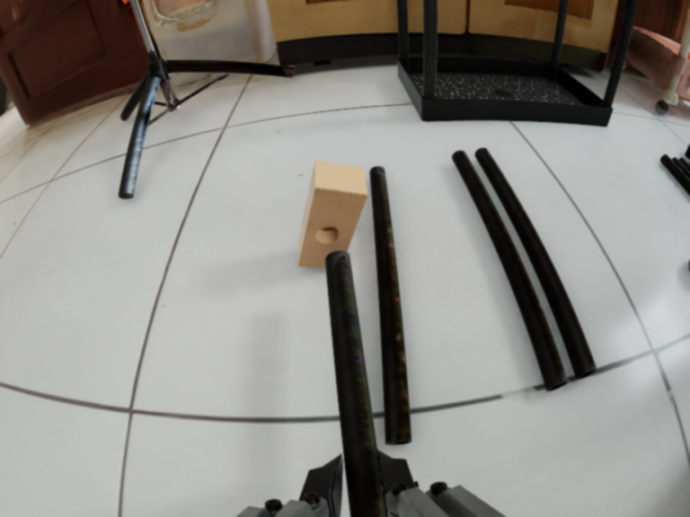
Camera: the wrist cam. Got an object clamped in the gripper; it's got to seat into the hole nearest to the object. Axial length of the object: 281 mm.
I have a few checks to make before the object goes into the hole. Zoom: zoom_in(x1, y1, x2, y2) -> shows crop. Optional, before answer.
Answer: zoom_in(270, 190, 410, 330)
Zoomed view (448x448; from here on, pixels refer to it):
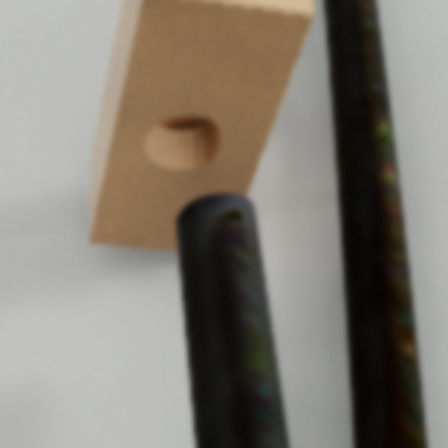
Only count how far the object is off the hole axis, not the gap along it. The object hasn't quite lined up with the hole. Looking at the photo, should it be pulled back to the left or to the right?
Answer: It should be pulled back to the left.
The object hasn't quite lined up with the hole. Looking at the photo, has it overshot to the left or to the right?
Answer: It has overshot to the right.
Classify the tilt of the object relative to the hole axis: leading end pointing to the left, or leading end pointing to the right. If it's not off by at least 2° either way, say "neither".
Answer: neither
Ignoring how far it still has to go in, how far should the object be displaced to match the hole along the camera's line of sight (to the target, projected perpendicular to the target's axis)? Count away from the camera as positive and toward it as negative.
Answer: +4 mm
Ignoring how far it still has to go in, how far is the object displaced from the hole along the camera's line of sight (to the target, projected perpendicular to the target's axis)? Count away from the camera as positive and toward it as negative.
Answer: -4 mm
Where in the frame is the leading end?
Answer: [216, 218]
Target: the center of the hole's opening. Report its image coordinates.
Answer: [183, 142]
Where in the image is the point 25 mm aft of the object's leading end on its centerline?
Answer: [227, 307]
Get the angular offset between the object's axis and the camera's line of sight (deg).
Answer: 49
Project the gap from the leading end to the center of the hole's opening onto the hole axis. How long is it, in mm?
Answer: 28 mm
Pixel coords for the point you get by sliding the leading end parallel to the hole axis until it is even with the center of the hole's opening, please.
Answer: [209, 130]
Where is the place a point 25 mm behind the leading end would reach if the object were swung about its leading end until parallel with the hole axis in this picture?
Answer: [224, 309]
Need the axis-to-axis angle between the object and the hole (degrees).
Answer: 2
